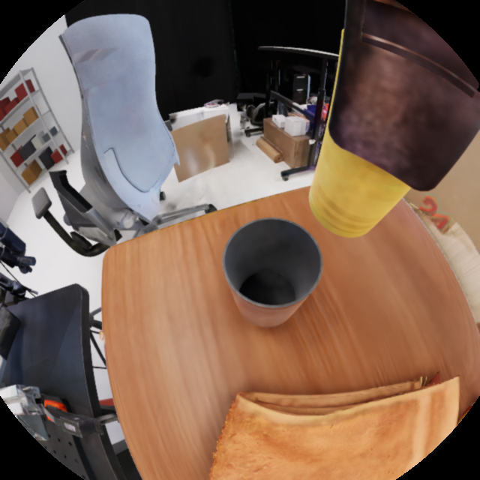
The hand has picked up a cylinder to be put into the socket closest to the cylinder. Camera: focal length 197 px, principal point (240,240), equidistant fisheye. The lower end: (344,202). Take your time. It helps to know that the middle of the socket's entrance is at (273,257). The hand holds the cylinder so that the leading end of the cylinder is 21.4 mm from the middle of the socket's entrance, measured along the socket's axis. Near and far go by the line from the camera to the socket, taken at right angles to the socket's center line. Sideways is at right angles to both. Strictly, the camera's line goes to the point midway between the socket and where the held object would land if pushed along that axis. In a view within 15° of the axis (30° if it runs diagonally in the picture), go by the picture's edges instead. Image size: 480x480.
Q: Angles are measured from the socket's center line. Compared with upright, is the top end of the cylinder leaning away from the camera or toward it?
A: toward
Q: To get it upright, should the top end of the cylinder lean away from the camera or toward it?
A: away
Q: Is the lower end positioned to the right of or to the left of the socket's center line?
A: Right
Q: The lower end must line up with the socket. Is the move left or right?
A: Left
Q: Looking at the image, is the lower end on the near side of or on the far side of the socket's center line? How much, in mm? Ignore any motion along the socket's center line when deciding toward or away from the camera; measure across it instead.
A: Far side, 22.7 mm
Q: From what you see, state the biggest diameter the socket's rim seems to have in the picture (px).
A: 96 px
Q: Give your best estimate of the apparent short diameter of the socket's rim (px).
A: 85 px
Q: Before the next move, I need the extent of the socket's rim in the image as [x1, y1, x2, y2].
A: [225, 219, 320, 304]
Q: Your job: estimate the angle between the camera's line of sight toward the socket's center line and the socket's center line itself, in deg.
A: 28°
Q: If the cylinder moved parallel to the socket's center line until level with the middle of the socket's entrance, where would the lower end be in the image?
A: (329,233)
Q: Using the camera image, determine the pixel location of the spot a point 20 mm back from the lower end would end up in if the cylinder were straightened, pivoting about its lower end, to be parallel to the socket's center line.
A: (361,161)
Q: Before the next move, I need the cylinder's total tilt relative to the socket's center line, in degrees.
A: 12°
